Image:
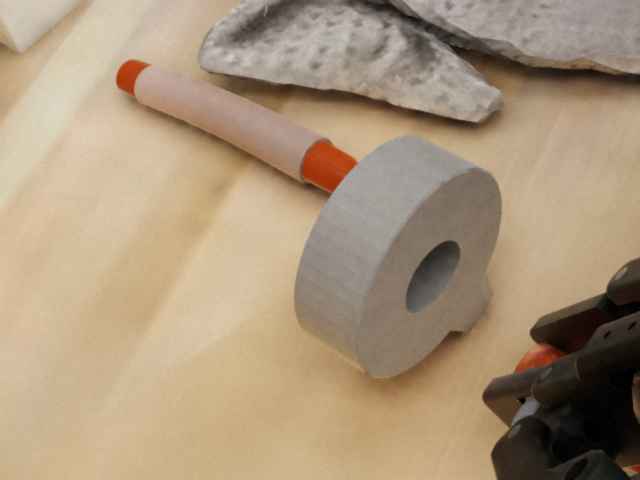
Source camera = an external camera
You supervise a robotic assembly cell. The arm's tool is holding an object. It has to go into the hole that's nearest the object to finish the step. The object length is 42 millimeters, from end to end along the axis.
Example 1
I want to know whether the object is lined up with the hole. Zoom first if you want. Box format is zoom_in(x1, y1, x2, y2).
zoom_in(330, 210, 600, 480)
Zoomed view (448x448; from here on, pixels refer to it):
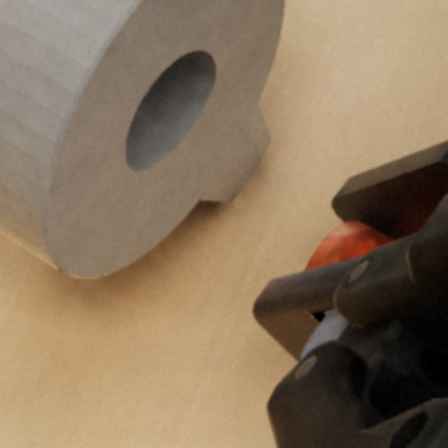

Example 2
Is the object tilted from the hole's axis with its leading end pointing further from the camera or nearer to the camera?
Further

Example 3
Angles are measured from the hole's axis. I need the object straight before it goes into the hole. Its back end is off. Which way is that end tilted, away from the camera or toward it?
Toward the camera.

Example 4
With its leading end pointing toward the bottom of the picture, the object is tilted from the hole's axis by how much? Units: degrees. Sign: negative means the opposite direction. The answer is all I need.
3

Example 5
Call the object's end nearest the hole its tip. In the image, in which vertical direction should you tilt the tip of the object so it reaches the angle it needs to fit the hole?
Up

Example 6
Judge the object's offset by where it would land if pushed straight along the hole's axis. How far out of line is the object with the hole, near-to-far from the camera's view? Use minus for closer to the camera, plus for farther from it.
+10.4 mm

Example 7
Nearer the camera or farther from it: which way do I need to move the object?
Nearer the camera.
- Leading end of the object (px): (329, 270)
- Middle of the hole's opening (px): (171, 109)
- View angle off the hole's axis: 65°
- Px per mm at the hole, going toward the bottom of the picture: 6.1
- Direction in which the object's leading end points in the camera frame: [-0.73, -0.37, 0.57]
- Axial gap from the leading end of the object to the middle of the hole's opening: 33.5 mm
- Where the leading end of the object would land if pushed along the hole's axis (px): (165, 171)
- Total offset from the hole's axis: 14.1 mm
